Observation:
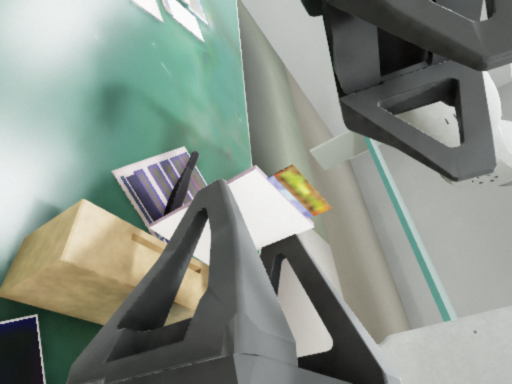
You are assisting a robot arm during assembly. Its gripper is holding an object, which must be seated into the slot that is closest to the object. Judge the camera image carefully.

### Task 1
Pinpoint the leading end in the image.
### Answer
(183, 247)
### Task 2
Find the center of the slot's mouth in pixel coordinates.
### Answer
(169, 255)
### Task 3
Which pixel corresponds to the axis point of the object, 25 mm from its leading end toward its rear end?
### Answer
(220, 230)
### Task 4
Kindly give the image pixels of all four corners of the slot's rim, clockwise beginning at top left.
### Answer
(132, 232), (200, 268), (200, 274), (131, 239)
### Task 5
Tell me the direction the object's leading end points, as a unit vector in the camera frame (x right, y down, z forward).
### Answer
[-0.80, 0.40, 0.45]
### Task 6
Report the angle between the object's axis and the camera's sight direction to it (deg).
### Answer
48°
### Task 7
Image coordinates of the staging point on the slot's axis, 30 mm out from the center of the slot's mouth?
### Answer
(215, 233)
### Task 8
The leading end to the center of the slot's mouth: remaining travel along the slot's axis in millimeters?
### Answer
4.8 mm
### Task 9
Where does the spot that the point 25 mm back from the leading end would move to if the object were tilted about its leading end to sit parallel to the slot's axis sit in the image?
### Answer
(221, 229)
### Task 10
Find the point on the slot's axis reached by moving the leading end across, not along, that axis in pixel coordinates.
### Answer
(176, 252)
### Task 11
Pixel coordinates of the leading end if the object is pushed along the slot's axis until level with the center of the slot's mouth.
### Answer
(177, 250)
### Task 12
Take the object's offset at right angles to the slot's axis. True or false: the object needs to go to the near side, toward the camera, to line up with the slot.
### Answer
True
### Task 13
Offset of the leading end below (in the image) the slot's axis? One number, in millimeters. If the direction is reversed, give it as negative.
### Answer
-0.4
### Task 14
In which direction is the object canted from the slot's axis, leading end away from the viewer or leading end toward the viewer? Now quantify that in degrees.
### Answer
Away, 3°
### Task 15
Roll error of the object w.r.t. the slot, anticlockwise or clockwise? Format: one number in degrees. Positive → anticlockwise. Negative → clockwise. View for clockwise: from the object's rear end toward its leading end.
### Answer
-6
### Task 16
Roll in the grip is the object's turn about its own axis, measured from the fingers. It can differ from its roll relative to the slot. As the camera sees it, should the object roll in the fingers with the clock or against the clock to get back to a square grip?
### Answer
against the clock
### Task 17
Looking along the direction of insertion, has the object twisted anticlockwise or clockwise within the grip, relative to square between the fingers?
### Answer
clockwise
